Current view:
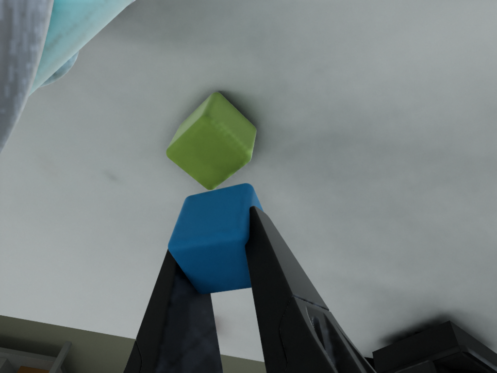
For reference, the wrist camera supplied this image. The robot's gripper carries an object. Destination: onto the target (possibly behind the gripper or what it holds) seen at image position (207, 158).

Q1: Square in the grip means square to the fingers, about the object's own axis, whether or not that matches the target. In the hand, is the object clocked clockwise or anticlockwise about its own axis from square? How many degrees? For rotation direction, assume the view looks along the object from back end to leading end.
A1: clockwise, 12°

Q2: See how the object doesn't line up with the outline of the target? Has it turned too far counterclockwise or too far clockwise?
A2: clockwise

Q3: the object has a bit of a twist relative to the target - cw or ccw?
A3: cw

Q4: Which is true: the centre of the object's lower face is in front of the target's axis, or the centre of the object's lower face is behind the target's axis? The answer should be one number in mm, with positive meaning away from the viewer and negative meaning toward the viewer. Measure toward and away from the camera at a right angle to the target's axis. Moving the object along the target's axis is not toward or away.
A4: 7.8

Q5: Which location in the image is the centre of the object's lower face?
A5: [230, 212]

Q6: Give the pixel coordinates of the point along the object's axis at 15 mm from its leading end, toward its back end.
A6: [223, 242]

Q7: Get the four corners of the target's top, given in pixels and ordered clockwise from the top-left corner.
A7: [163, 156], [204, 117], [251, 160], [209, 193]

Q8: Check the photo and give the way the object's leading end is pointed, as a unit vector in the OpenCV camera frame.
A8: [0.10, -0.61, 0.79]

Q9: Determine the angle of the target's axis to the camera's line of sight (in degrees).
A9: 35°

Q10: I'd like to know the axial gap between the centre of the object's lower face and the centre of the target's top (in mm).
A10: 18.3 mm

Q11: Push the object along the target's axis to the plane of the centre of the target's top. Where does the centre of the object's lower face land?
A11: [236, 183]
